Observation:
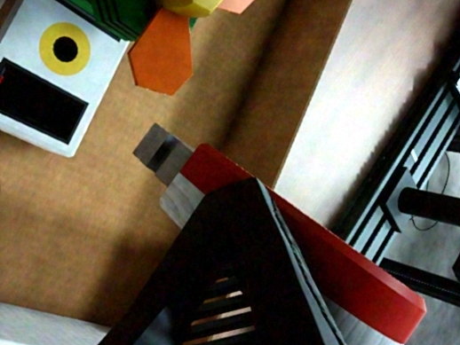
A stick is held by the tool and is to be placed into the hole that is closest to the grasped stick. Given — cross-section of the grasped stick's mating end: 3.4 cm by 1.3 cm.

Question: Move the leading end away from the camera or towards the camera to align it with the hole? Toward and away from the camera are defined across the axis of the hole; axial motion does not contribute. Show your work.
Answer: Leading end at x=176, y=159, hole at x=37, y=103
Gap along the axis ≈ 86.2 mm
Pushed straight in, it lands at x=68, y=130
Its miss has a component of 36.6 px away from the camera
Scale that way ≈ 2.18 px/mm
Offset = 36.6 / 2.18 = 16.8 mm
Answer: Towards
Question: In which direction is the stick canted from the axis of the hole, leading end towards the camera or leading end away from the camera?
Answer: Away
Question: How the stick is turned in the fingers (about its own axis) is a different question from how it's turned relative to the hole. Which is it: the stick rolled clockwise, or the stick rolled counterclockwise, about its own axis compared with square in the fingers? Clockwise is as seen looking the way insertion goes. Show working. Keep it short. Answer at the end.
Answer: Across its leading end, its midline runs from x=166, y=173 to x=187, y=144
Square in the fingers, that would run from x=164, y=171 to x=189, y=146
So it's rolled about 12° counterclockwise
Answer: Counterclockwise
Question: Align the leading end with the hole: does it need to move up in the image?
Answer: Yes
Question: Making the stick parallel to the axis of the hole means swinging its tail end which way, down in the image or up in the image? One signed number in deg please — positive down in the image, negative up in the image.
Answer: -14
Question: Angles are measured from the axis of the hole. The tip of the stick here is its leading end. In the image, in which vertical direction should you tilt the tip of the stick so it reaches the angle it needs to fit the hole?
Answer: Down
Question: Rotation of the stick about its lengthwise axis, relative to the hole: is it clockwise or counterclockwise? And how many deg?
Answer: Clockwise, 4°
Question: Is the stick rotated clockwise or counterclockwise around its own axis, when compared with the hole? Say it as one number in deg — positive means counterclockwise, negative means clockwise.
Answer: -4
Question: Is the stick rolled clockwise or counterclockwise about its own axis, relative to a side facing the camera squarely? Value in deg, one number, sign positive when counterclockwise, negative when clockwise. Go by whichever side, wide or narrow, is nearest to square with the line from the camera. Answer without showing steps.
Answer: 6
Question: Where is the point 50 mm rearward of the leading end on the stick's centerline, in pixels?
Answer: x=249, y=220
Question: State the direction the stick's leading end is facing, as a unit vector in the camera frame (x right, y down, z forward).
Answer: [-0.57, -0.34, 0.75]
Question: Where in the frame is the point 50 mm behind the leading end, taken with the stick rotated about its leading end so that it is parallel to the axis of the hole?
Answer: x=275, y=184
